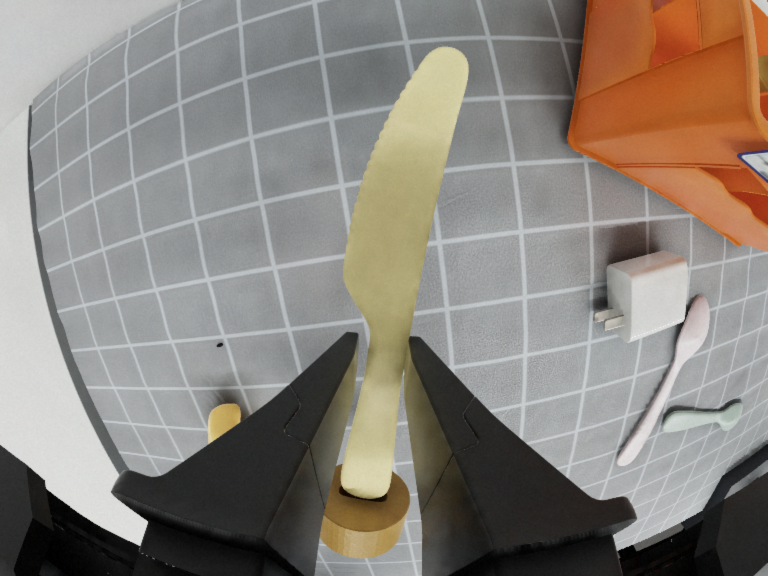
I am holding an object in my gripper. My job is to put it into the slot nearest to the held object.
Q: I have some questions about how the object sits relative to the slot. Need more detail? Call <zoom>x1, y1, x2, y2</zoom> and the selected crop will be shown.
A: <zoom>260, 336, 500, 576</zoom>
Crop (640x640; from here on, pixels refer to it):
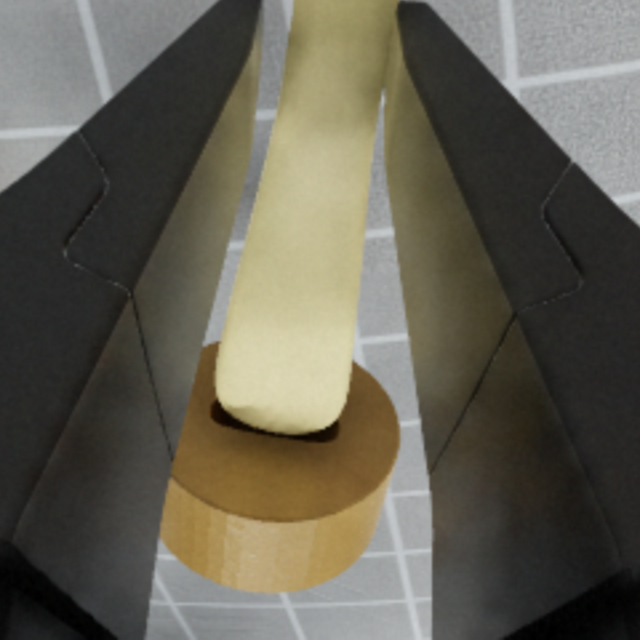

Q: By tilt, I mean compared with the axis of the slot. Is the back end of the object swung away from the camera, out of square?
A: No

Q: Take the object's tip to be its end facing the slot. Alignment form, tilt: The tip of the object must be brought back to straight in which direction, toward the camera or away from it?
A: The tip must be brought back 8° toward the camera.

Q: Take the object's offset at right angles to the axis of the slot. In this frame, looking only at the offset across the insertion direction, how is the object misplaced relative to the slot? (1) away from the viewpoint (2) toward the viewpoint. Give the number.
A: 2

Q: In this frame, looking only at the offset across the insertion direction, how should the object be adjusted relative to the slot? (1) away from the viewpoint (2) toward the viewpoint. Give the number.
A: 1
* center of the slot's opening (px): (274, 419)
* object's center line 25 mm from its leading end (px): (286, 349)
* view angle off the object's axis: 31°
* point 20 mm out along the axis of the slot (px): (284, 348)
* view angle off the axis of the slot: 40°
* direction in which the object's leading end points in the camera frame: [-0.12, 0.91, 0.40]
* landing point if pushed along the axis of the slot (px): (273, 435)
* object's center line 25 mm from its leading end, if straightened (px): (287, 333)
